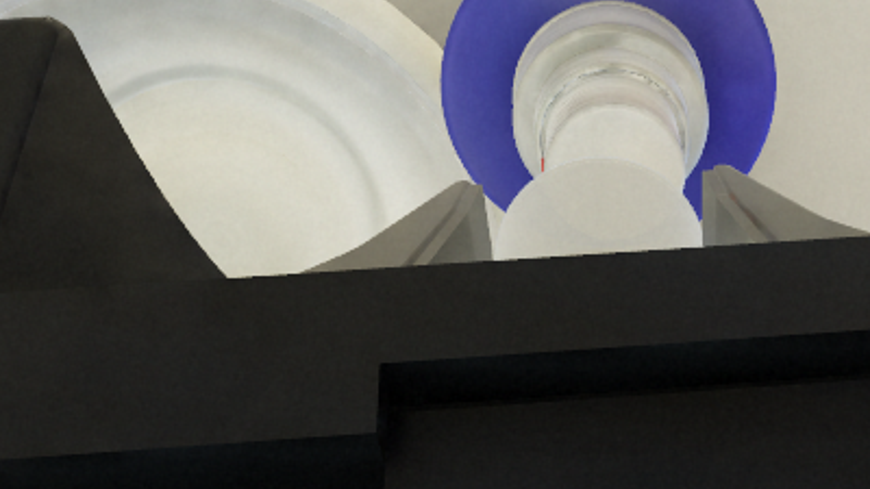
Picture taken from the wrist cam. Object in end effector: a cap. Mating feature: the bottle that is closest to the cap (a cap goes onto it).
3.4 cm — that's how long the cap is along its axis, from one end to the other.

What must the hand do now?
Move the cap 2.2 mm right and 1.9 mm toward the top of the picture. Then slide it straight on.
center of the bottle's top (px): (614, 174)
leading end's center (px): (600, 257)
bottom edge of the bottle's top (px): (615, 242)
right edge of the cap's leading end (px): (705, 255)
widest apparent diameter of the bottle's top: 143 px
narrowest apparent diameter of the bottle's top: 137 px
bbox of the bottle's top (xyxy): [543, 104, 685, 242]
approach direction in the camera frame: [-0.08, -0.25, 0.97]
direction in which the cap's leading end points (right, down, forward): [-0.07, -0.24, 0.97]
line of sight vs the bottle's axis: 15 deg

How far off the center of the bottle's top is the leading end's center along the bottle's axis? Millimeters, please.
Can't tell exactly when looking along the axis: roughly 24 to 45 mm. A side view would settle it.
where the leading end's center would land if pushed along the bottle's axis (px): (596, 189)
